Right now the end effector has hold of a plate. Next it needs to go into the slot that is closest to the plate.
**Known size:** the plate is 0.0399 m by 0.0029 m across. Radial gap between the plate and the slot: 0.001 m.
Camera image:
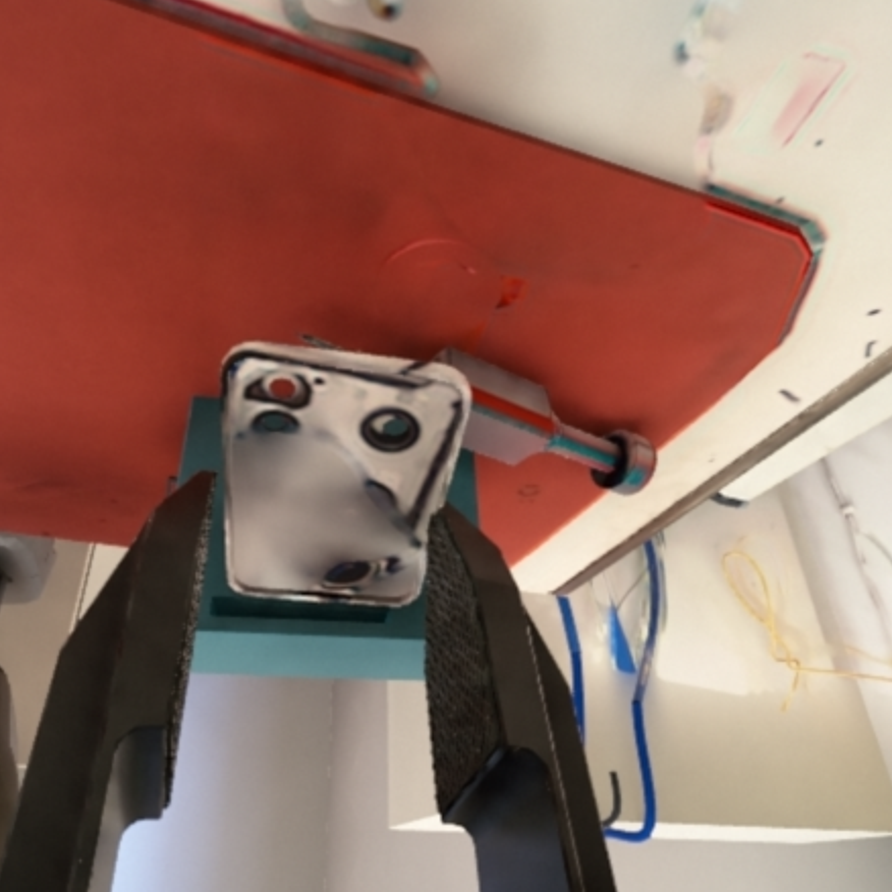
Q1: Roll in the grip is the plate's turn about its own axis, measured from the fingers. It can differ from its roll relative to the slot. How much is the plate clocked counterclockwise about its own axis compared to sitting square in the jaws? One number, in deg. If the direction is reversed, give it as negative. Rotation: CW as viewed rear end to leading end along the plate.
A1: -2.6
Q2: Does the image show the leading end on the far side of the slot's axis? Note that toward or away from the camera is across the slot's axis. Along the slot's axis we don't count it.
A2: No
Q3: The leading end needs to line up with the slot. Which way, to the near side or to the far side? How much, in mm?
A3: 2 mm to the far side
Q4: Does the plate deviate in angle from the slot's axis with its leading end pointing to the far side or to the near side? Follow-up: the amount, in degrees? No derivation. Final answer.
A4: 13.1 degrees to the near side
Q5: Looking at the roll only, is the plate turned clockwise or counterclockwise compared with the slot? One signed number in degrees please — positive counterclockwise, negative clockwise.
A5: -1.1
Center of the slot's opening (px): [301, 609]
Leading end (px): [323, 596]
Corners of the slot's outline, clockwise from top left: [211, 595], [391, 603], [391, 623], [208, 615]
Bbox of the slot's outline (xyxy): [208, 595, 391, 623]
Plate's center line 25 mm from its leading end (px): [332, 520]
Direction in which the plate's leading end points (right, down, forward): [-0.13, 0.69, 0.71]
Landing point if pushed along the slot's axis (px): [320, 619]
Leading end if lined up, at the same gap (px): [302, 586]
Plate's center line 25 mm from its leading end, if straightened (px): [328, 546]
